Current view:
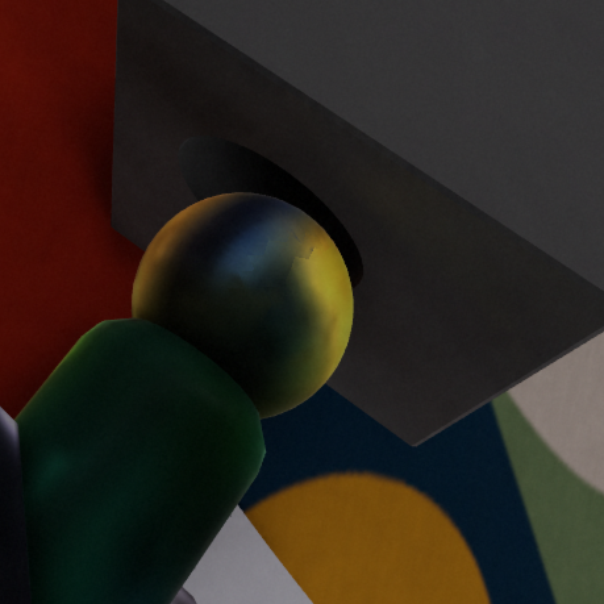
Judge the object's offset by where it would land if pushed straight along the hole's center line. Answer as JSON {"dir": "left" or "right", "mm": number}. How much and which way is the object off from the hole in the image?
{"dir": "right", "mm": 4.1}

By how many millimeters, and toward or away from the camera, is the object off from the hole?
18.5 mm toward the camera.

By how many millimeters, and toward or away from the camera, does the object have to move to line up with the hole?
18.5 mm away from the camera.

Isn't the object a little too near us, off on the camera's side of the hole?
Yes
